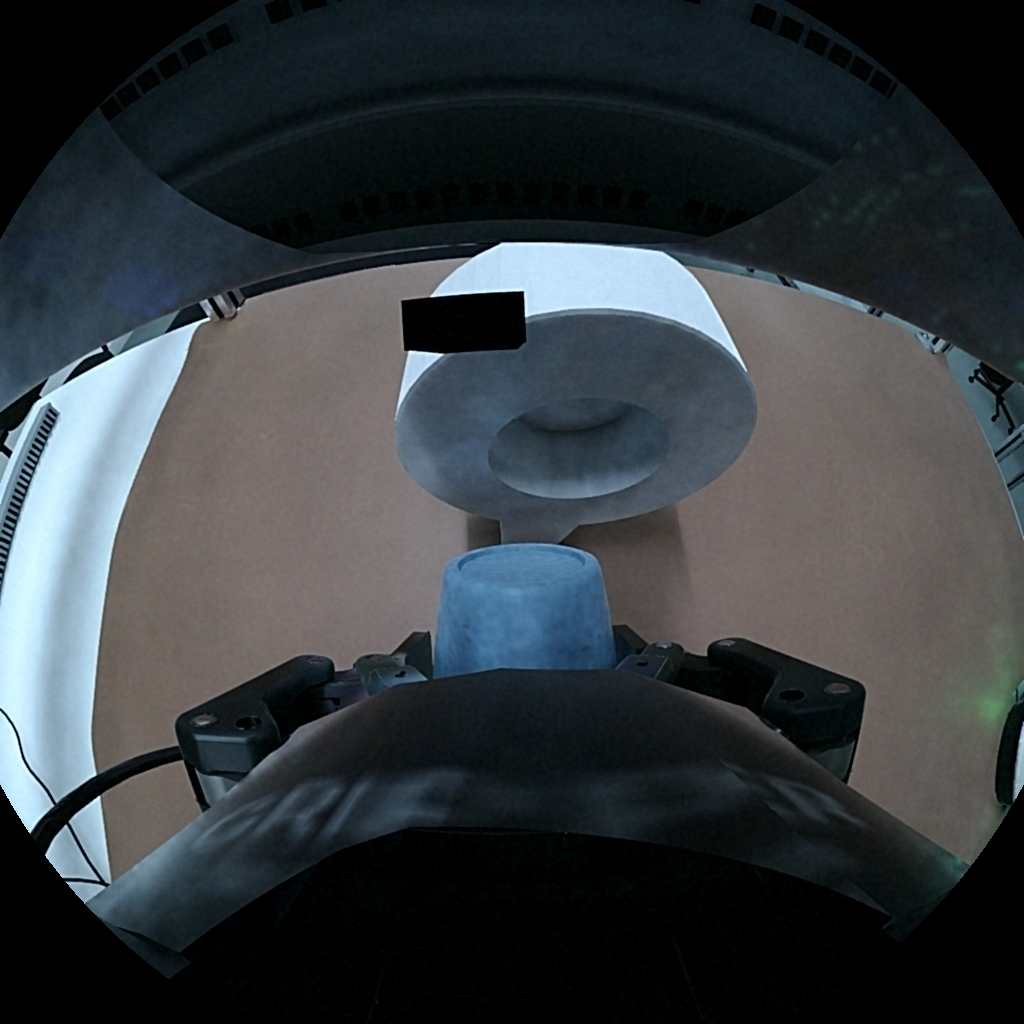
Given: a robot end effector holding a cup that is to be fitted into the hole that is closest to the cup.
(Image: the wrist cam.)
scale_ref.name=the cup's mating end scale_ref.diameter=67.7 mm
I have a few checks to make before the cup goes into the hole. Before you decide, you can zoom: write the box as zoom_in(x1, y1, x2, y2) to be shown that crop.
zoom_in(250, 240, 700, 690)
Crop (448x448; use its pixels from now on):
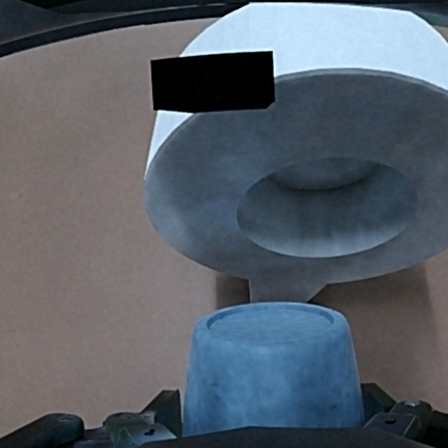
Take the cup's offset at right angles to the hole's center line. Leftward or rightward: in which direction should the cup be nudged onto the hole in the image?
Rightward
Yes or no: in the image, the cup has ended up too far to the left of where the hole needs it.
Yes
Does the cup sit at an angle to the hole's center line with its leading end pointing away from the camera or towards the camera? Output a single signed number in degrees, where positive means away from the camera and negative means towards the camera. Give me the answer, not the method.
-34
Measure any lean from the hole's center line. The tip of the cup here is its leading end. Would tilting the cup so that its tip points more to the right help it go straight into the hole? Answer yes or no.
no
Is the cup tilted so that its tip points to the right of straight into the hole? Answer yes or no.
yes
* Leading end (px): (270, 319)
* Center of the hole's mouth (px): (328, 216)
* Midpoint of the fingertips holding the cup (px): (272, 411)
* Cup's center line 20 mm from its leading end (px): (272, 372)
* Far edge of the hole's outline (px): (326, 257)
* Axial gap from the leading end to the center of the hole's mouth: 40.4 mm
